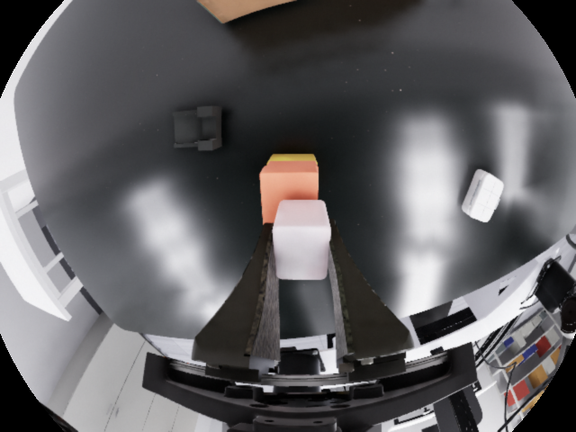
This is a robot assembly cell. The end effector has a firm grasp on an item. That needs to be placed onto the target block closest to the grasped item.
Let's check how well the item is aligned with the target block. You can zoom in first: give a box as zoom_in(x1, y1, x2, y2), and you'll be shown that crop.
zoom_in(230, 150, 370, 290)
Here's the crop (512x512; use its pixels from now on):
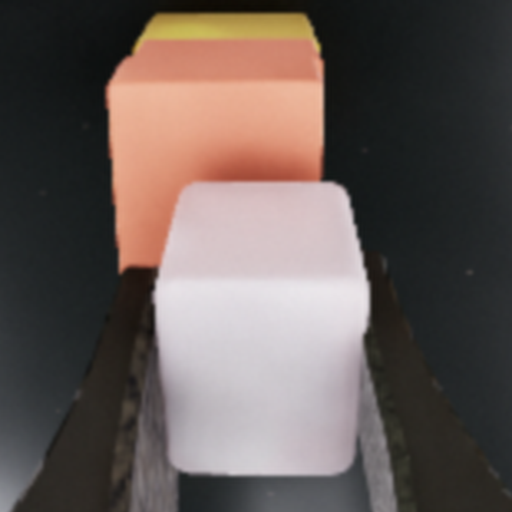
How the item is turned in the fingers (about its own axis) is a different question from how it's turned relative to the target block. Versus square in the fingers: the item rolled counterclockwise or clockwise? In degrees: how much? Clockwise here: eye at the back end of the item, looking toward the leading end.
5 degrees clockwise
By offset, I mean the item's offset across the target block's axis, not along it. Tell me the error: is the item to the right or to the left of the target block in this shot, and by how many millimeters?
To the right, 8 millimeters
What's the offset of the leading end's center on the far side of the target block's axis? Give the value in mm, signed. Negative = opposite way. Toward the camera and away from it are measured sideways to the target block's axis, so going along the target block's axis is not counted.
14
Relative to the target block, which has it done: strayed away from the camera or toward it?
away
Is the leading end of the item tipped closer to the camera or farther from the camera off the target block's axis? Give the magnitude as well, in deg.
0 degrees
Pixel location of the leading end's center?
[263, 271]
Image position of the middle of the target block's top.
[216, 186]
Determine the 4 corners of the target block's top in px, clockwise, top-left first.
[104, 80], [325, 79], [317, 284], [119, 283]
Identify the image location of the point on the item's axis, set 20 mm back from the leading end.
[262, 340]
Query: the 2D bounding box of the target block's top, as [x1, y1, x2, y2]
[104, 79, 325, 284]
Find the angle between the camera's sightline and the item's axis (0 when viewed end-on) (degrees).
29
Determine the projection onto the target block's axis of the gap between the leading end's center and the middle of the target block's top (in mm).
3
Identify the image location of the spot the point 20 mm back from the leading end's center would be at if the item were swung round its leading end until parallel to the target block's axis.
[265, 340]
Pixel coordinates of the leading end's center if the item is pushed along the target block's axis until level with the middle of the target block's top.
[263, 264]
